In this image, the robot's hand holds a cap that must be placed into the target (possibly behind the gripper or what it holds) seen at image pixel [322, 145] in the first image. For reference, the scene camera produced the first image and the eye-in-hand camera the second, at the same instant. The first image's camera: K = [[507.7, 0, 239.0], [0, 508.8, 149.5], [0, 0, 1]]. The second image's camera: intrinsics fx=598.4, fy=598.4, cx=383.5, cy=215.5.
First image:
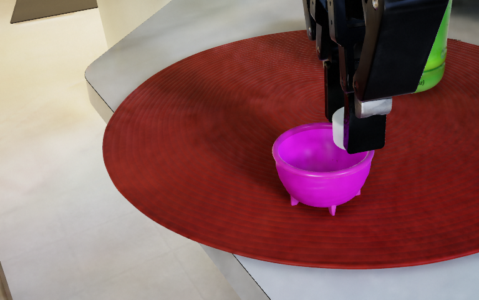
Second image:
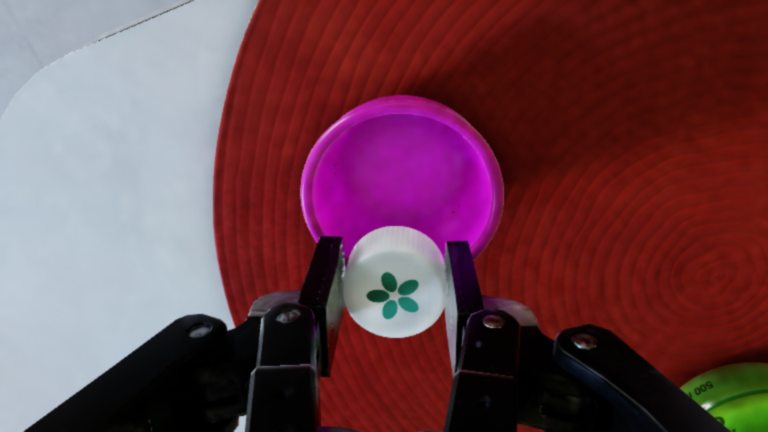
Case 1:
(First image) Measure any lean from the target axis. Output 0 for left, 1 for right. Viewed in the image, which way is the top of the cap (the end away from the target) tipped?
0
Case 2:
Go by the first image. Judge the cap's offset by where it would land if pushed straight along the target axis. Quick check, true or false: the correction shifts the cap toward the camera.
True
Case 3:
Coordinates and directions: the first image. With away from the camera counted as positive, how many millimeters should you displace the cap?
-6 mm
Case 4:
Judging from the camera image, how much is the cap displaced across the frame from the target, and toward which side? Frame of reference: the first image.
21 mm toward the right
